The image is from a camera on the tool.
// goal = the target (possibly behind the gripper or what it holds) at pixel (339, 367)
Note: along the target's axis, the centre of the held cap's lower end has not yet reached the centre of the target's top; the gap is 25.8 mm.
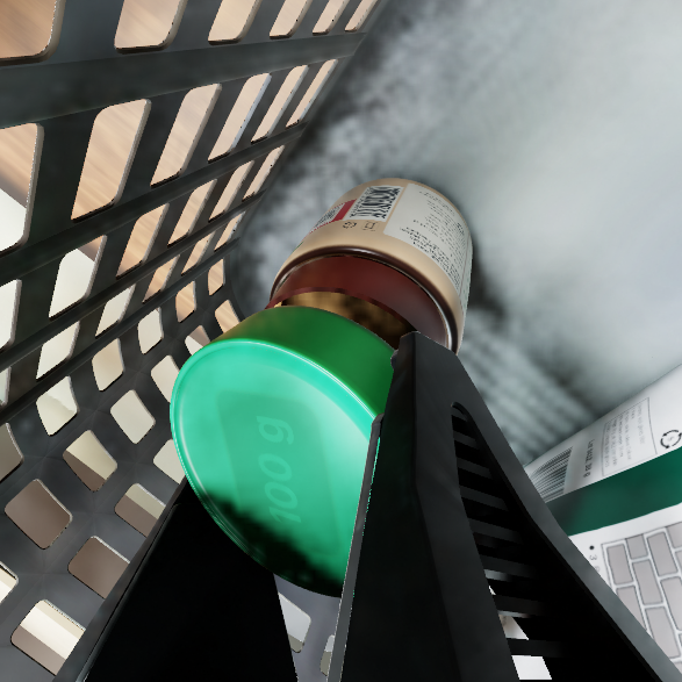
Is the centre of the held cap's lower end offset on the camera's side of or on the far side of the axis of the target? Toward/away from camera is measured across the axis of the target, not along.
Camera's side

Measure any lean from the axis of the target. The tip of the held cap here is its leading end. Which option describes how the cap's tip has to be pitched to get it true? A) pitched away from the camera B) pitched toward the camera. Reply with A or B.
B

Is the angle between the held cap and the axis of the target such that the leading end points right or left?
Right

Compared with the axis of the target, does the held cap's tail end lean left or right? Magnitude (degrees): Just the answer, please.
Left, 12°

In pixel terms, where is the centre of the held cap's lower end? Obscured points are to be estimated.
[315, 426]

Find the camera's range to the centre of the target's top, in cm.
14.0 cm

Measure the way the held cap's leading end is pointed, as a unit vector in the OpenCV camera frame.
[0.53, -0.31, 0.79]

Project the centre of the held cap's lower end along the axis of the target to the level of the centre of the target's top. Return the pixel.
[344, 362]
